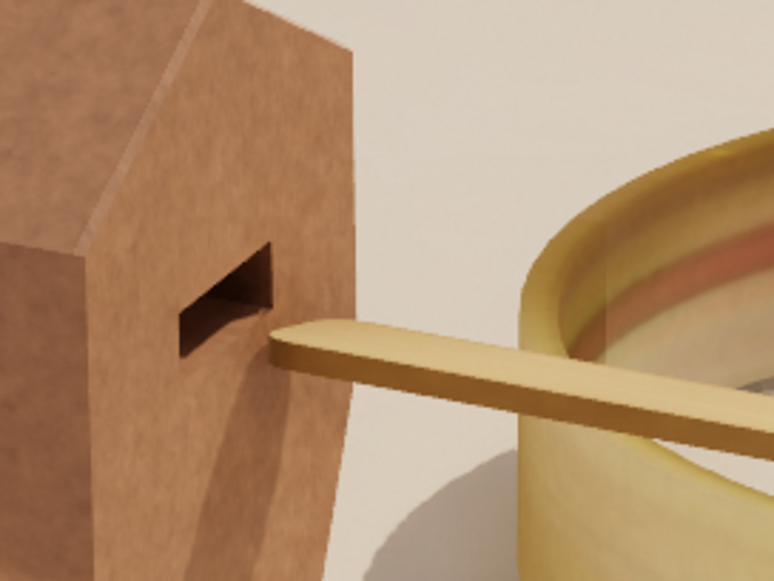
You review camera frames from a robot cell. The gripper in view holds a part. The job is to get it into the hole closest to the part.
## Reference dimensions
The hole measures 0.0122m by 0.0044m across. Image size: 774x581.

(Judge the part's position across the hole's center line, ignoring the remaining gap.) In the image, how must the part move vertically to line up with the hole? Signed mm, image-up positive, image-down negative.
+0.9 mm
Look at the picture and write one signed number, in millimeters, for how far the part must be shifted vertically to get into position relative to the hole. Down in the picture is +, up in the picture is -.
-0.9 mm
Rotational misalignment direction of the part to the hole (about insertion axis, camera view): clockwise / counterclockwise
clockwise
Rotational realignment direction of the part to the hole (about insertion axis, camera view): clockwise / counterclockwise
counterclockwise
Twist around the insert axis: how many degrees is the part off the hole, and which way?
13°, clockwise
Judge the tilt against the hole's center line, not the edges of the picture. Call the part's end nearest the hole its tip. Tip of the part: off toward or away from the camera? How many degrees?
Away, 6°
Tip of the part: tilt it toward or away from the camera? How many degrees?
Toward, 6°
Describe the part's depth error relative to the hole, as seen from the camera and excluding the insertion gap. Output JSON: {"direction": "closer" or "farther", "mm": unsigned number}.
{"direction": "farther", "mm": 8.3}
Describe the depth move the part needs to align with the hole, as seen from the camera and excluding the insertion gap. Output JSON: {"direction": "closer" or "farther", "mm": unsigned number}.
{"direction": "closer", "mm": 8.3}
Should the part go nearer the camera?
Yes
